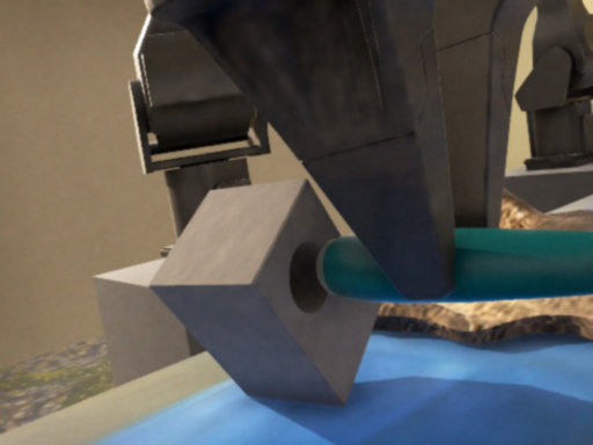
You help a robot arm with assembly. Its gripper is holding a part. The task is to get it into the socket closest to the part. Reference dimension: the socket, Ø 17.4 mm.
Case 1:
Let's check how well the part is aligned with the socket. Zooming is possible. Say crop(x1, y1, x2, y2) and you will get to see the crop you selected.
crop(180, 110, 510, 440)
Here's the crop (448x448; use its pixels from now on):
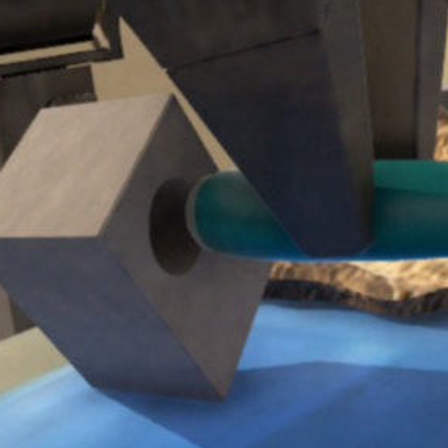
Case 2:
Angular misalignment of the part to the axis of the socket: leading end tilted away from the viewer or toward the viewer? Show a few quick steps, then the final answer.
If it were straight, the part would be seen about 58° from end-on
It's seen about 51° from end-on
Its tail end leans 58 - 51 = 7° toward the viewer, so its leading end points away from the viewer
So: Away
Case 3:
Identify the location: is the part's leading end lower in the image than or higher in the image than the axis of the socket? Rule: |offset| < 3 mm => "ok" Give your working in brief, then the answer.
Leading end at [204, 213], socket at [177, 226]
Gap along the axis ≈ 2.9 mm
Pushed straight in, it lands at [190, 213]
Its miss has a component of 13.0 px toward the top of the picture
Scale that way ≈ 5.57 px/mm
Offset = 13.0 / 5.57 = 2.3 mm
So: ok
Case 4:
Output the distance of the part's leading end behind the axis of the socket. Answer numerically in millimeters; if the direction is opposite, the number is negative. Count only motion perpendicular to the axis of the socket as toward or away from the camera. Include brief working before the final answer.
Leading end at [204, 213], socket at [177, 226]
Gap along the axis ≈ 2.9 mm
Pushed straight in, it lands at [190, 213]
Its miss has a component of 13.5 px away from the viewer
Scale that way ≈ 3.05 px/mm
Offset = 13.5 / 3.05 = 4.4 mm
So: 4.4
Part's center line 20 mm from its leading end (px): [298, 211]
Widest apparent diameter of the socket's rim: 99 px
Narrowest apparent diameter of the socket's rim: 55 px
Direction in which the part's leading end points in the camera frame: [-0.74, 0.06, 0.67]
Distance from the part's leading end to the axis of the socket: 5.0 mm
